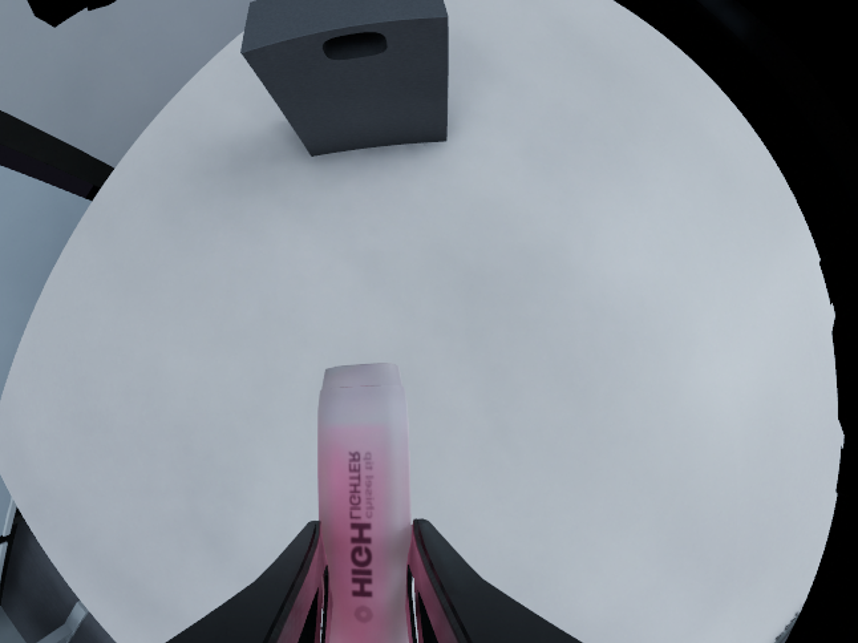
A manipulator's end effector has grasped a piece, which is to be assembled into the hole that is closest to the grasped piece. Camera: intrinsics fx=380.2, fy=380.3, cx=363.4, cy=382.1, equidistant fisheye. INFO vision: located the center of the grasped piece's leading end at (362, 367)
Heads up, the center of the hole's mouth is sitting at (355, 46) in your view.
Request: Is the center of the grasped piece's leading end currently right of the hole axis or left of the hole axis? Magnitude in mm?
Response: 3.0 mm left
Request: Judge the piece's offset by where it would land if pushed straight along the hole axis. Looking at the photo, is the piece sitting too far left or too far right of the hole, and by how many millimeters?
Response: Too far left, 3.0 mm
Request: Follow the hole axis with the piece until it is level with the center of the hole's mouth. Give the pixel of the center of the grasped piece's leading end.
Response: (346, 20)
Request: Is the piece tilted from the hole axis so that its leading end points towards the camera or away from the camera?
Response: away
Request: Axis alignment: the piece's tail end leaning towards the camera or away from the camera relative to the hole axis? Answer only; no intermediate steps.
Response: towards
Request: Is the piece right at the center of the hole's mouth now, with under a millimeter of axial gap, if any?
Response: no
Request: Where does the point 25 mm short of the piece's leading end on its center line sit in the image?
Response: (363, 459)
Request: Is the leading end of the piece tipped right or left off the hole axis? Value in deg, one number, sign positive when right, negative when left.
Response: 1.4
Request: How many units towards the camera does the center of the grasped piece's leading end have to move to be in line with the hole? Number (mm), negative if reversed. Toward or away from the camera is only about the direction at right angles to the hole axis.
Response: -15.7
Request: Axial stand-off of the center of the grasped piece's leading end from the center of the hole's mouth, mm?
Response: 133.0 mm
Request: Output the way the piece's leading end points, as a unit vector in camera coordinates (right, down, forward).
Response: [-0.02, -0.98, 0.17]
